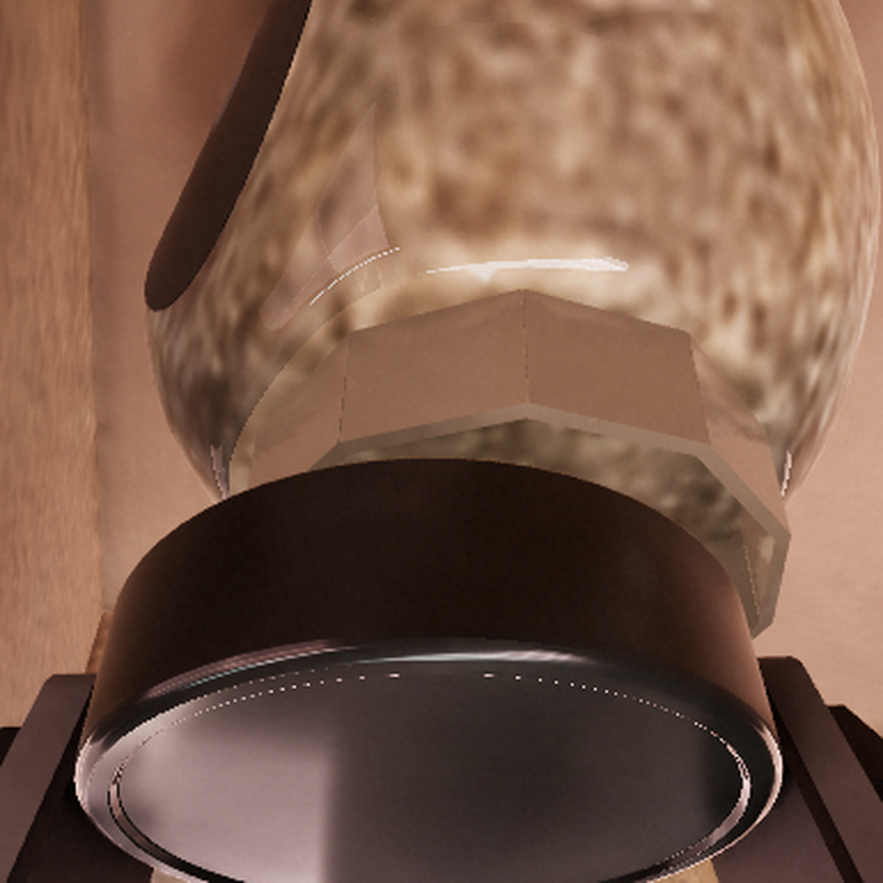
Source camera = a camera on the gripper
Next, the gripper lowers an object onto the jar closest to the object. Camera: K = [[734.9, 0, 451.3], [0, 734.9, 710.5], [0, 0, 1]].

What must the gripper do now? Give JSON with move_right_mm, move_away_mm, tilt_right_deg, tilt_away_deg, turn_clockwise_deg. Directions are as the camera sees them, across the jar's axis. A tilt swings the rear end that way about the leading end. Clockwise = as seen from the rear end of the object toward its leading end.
{"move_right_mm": 8.0, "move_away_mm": -2.9, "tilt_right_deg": -2, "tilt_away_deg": 3, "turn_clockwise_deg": 0}
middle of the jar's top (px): (505, 622)
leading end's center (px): (432, 690)
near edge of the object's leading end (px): (412, 454)
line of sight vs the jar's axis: 57°
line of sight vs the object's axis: 59°
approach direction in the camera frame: [0.01, -0.90, 0.44]
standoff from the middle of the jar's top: 0.0070 m
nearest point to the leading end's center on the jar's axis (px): (506, 677)
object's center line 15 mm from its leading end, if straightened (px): (428, 821)
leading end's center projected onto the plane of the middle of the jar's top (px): (433, 636)
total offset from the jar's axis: 0.0086 m
